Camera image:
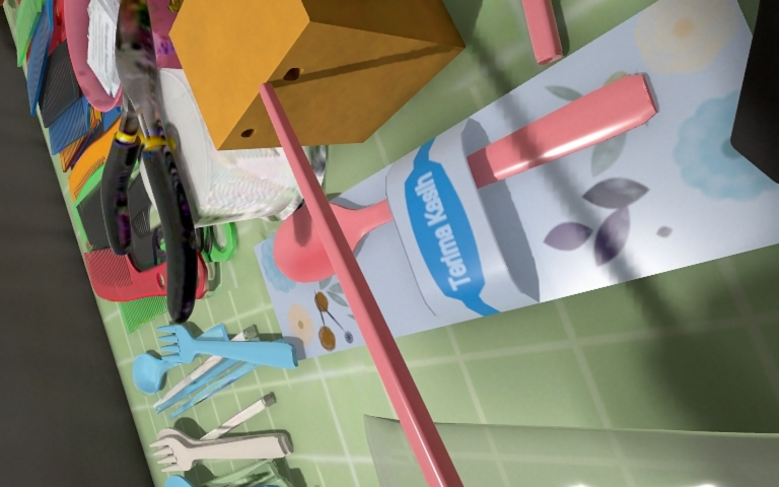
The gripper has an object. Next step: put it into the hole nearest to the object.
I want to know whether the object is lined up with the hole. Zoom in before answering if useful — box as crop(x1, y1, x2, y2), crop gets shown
crop(210, 50, 350, 190)
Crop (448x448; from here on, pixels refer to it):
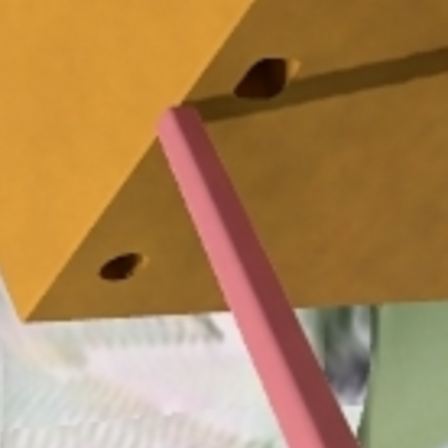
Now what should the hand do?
Tilt the object's tail end 6 degrees to the far side, pivoting on its leading end. Shift the object 8 mm right. Then slide it straight in.
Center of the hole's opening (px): (266, 79)
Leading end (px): (176, 119)
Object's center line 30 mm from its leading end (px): (318, 431)
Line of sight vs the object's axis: 54 degrees
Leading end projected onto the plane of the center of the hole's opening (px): (175, 117)
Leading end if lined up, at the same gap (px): (268, 81)
